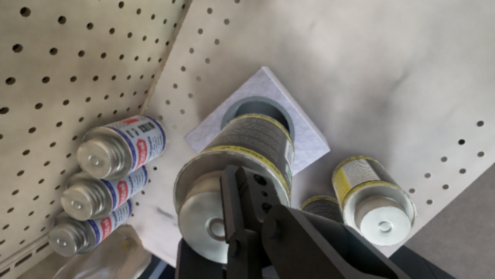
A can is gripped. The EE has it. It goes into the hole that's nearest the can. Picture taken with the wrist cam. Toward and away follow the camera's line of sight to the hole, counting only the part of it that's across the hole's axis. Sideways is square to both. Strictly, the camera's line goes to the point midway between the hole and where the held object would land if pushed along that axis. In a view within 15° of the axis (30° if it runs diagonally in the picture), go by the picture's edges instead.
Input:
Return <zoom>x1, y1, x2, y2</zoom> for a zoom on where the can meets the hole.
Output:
<zoom>160, 10, 410, 260</zoom>
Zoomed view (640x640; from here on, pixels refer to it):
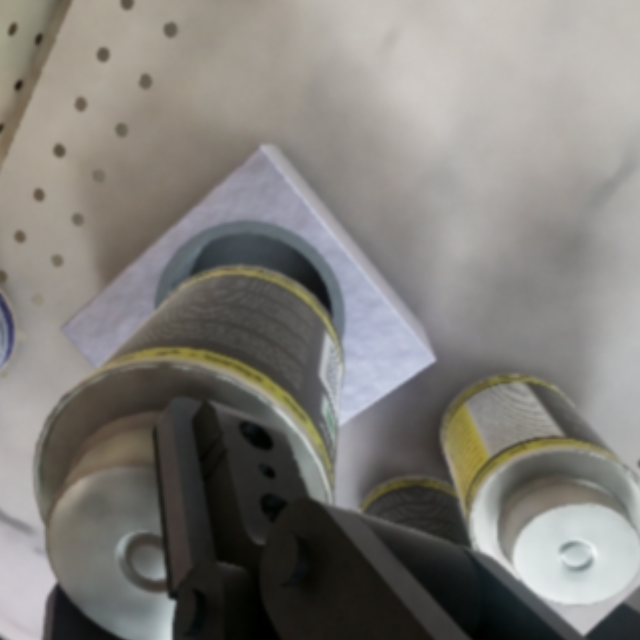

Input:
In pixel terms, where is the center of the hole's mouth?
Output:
(247, 318)

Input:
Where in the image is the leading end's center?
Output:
(243, 362)

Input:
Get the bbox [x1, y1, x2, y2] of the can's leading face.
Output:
[148, 264, 344, 450]

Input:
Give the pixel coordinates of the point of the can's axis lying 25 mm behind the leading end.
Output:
(228, 394)

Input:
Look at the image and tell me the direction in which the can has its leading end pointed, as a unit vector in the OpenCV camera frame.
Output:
[0.21, -0.33, 0.92]

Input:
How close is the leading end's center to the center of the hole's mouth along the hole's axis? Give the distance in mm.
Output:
Unclear from this far: probably 55 to 82 mm. A closer look would help.

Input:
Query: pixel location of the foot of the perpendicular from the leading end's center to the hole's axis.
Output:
(219, 365)

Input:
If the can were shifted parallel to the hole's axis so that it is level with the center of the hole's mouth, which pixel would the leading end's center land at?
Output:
(266, 315)

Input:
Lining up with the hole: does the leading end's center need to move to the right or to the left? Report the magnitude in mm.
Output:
6.6 mm left

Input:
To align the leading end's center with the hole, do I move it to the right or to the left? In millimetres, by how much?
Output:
6.6 mm left

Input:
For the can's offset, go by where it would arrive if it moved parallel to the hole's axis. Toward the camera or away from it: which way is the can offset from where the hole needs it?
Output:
Toward

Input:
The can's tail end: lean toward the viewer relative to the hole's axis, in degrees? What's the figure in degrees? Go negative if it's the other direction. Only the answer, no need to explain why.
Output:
-3

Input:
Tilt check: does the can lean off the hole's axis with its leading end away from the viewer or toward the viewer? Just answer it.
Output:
Toward
